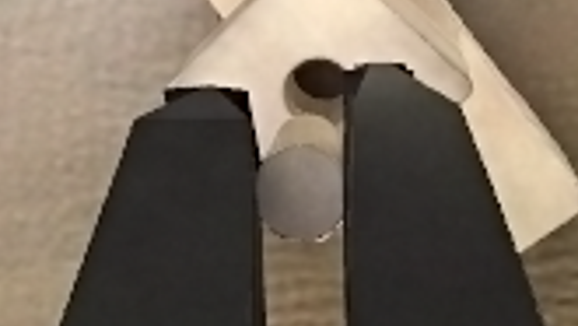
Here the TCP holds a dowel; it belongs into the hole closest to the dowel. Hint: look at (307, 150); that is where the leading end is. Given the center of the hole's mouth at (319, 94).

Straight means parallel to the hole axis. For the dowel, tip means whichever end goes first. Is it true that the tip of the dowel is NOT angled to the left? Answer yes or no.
no
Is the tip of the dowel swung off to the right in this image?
No.
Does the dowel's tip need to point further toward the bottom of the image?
No
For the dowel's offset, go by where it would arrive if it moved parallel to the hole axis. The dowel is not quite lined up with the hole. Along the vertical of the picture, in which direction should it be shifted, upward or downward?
Upward
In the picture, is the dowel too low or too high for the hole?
It's too low in the picture.
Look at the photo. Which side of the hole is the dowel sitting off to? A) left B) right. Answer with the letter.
A
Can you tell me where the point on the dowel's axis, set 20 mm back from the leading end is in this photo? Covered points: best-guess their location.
(305, 165)
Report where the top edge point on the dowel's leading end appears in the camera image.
(307, 113)
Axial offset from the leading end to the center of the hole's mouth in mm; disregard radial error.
Unclear when looking along the axis: probably 0 to 8 mm. A side view would help.
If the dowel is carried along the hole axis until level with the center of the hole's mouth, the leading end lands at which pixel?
(309, 142)
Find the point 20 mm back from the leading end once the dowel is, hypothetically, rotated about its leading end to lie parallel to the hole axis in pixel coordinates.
(300, 192)
